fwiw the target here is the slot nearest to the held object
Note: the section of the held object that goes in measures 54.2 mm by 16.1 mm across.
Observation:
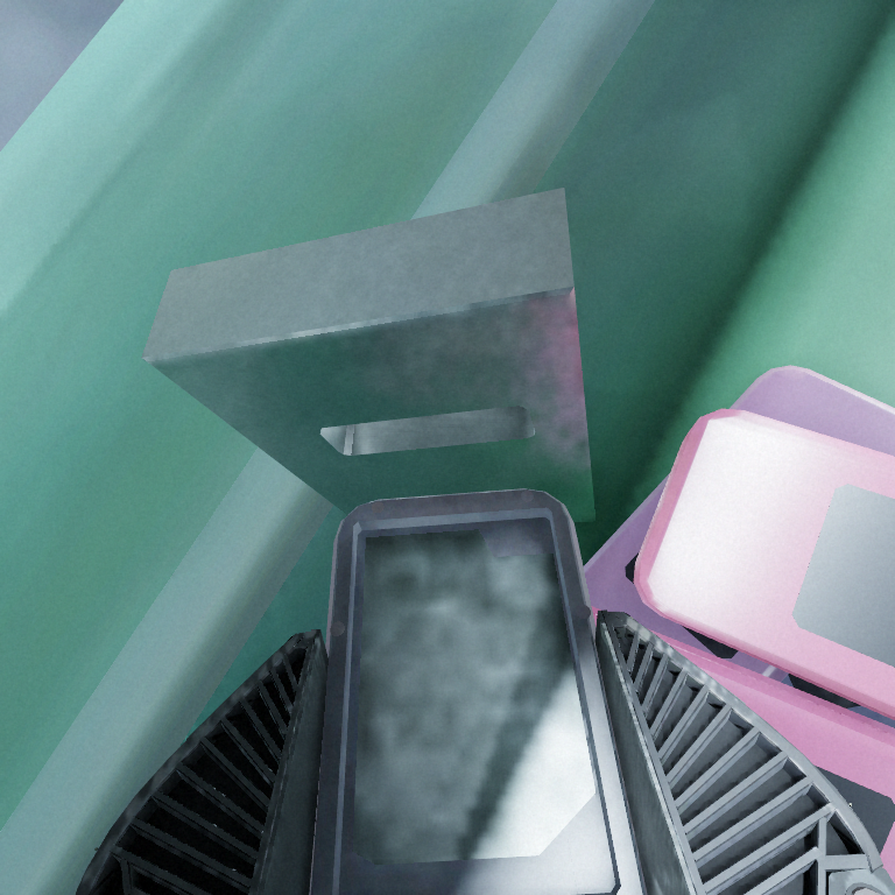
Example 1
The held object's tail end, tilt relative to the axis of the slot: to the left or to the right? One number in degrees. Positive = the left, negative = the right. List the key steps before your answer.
Leading end at (452, 504)
50 mm back along its center line: (466, 735)
If it were straight, that would be at (446, 738)
The difference has a component of 18.5 px to the right
At about 5.1 px/mm, that's 18.5 / 5.1 = 3.6 mm
Its tail end leans asin(3.6 / 50) = 4° that way, so its leading end points to the left
=> -4
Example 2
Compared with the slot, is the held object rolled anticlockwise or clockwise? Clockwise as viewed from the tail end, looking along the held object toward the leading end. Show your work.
Across its leading end, its midline runs from (361, 511) to (543, 498)
Matched to the slot, that would run from (366, 520) to (543, 488)
So it's rolled about 12° clockwise
=> Clockwise
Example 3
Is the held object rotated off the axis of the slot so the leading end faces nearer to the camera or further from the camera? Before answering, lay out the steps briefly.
If it were straight, the held object would be seen about 70° from end-on
It's seen about 60° from end-on
Its tail end leans 70 - 60 = 10° nearer to the camera, so its leading end points further from the camera
=> Further
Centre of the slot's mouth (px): (426, 433)
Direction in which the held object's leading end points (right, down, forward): [-0.05, -0.81, 0.58]
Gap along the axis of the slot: 19.5 mm
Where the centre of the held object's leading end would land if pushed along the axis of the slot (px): (454, 433)
